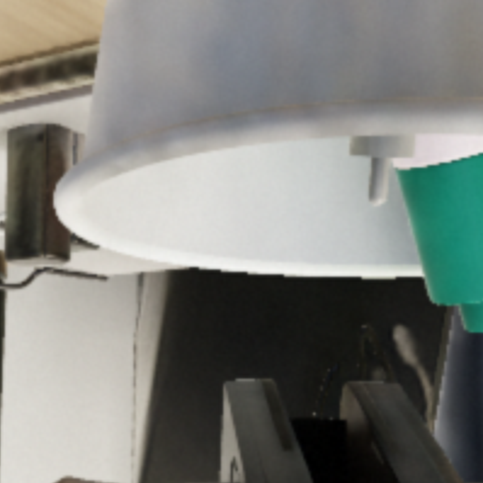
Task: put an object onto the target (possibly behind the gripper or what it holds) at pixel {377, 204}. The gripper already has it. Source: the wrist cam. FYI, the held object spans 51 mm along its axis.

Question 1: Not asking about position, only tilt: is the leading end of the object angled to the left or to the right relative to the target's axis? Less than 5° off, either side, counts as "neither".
neither
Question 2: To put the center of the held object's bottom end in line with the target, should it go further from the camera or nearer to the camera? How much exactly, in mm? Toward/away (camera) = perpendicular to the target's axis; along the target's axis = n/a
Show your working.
Leading end at (305, 420), target at (377, 204)
Gap along the axis ≈ 30.8 mm
Pushed straight on, it lands at (306, 201)
Its miss has a component of 4.9 px nearer to the camera
Scale that way ≈ 1.6 px/mm
Offset = 4.9 / 1.6 = 3.1 mm
=> Further, 3.1 mm
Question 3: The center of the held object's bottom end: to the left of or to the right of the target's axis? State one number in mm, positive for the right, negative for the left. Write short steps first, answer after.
Leading end at (305, 420), target at (377, 204)
Gap along the axis ≈ 30.8 mm
Pushed straight on, it lands at (306, 201)
Its miss has a component of 71.5 px to the left
Scale that way ≈ 7.31 px/mm
Offset = 71.5 / 7.31 = 9.8 mm
=> -9.8
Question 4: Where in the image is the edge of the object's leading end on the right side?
(351, 420)
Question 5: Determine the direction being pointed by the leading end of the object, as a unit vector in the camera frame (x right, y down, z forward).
[0.01, -1.00, 0.10]
